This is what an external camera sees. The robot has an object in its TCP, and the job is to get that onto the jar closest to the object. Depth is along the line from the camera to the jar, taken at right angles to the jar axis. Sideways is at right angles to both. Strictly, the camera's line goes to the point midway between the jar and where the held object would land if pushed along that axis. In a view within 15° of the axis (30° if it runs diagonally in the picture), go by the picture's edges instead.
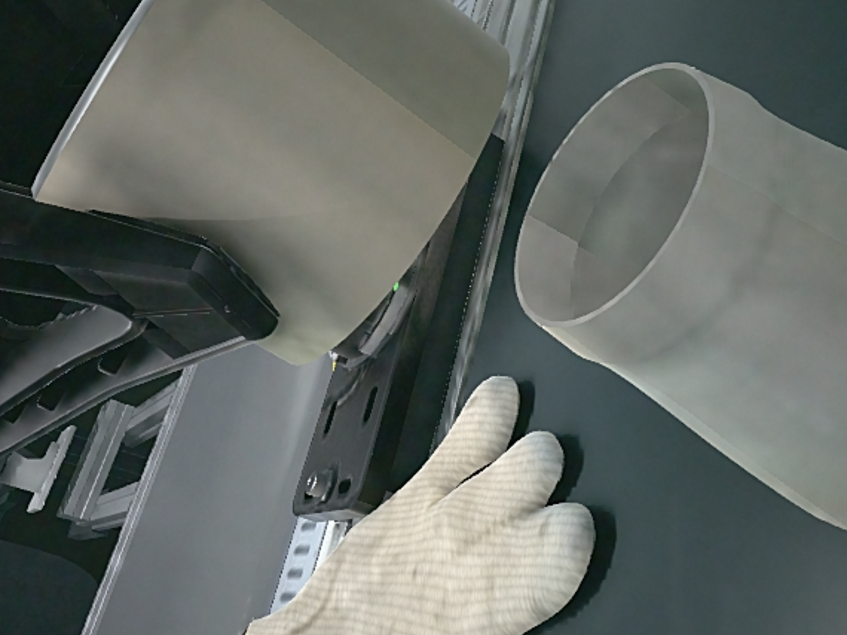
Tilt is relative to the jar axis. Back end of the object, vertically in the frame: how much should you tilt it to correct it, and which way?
6°, down

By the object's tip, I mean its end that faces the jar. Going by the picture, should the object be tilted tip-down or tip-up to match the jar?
tip-up

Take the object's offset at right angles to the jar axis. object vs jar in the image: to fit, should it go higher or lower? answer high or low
high

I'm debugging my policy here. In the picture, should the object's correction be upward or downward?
Upward

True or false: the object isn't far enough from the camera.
True

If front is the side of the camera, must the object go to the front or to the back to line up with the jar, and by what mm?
To the back, 9 mm.

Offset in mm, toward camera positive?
9 mm

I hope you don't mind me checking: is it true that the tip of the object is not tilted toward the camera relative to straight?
No
